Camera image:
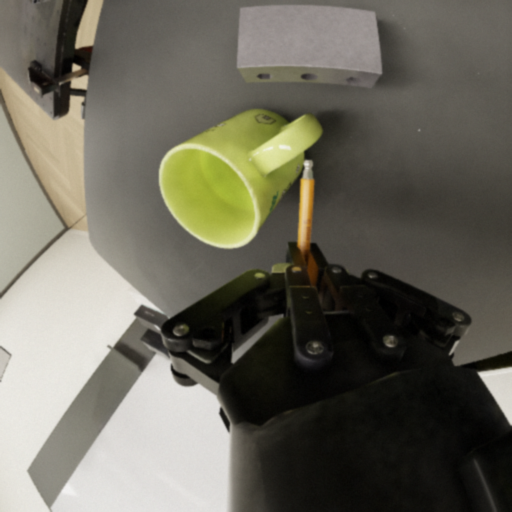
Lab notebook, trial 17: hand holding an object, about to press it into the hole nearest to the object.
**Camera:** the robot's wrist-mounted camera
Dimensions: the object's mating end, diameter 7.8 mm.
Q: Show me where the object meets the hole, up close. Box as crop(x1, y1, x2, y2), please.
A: crop(200, 50, 380, 230)
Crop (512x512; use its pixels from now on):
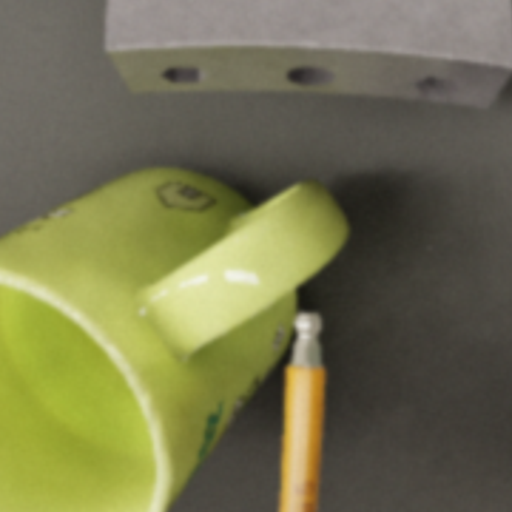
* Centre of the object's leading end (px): (308, 312)
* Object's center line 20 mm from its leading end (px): (304, 410)
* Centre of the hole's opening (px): (310, 76)
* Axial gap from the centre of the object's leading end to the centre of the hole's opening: 51.1 mm
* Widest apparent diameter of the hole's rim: 50 px
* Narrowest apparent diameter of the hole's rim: 18 px
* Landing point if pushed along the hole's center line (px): (310, 79)
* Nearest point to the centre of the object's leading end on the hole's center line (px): (308, 311)
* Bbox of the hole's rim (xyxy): [286, 67, 335, 85]
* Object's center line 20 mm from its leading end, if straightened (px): (304, 410)
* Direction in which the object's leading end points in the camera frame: [0.00, -0.93, -0.37]
